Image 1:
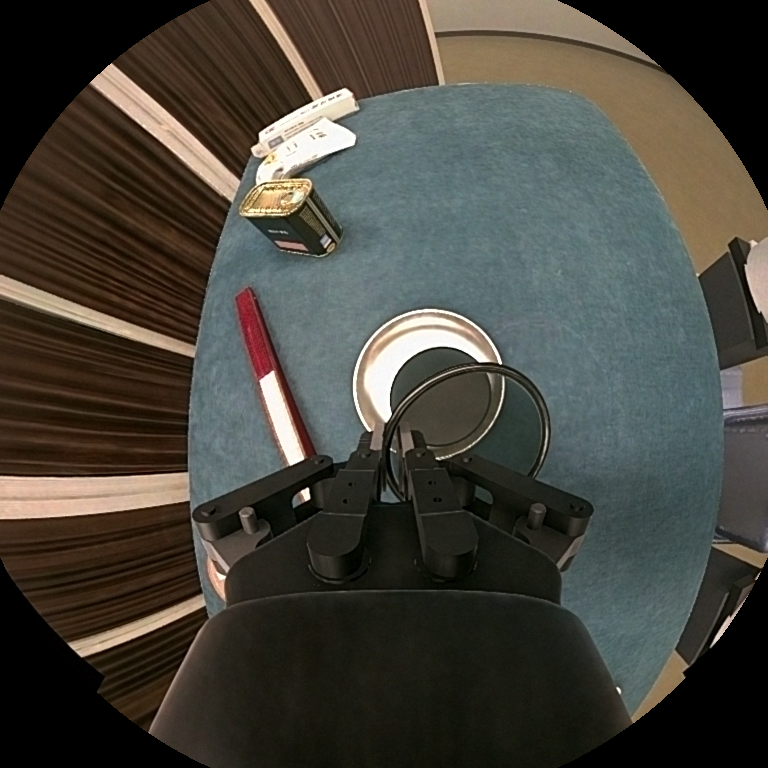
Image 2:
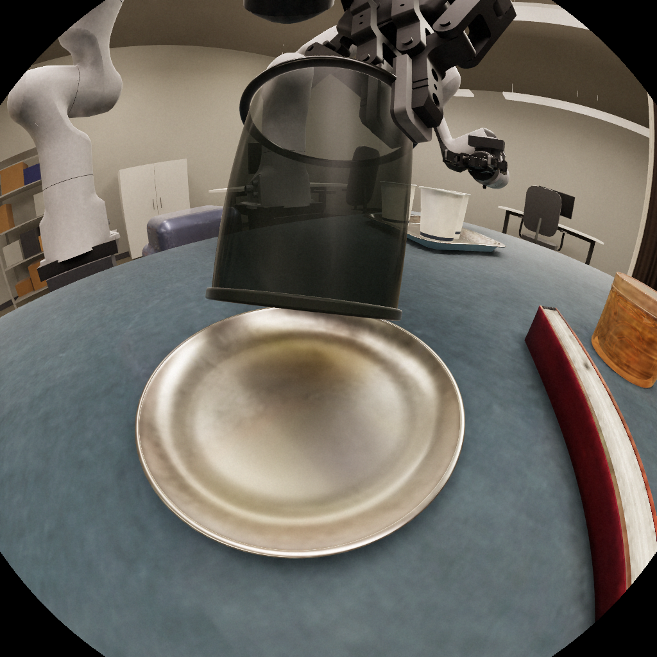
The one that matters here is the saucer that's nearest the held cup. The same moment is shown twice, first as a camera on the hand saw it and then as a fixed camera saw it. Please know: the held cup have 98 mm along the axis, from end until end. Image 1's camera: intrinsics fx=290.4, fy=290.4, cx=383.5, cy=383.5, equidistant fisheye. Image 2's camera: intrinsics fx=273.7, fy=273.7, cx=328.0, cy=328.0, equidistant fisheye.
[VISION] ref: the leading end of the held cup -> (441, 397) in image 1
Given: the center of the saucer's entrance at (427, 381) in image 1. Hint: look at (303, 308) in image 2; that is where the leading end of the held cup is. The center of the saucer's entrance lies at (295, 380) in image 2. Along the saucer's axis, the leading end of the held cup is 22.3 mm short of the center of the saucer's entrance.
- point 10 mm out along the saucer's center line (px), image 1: (425, 379)
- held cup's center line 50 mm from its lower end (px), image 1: (455, 420)
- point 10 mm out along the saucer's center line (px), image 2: (294, 362)
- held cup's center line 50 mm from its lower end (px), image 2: (317, 200)
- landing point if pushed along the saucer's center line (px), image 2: (304, 349)
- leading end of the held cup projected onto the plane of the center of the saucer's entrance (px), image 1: (442, 400)

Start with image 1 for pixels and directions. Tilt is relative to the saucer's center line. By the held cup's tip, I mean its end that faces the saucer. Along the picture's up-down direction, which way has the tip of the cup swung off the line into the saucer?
Upward

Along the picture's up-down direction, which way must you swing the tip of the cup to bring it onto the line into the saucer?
Downward

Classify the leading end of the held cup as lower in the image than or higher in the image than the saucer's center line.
lower

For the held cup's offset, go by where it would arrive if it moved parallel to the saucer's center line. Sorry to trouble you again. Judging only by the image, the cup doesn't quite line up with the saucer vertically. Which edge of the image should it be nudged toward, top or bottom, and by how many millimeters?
Top, 17 mm

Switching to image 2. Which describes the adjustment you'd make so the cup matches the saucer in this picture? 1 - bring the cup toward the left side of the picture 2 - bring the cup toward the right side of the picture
1
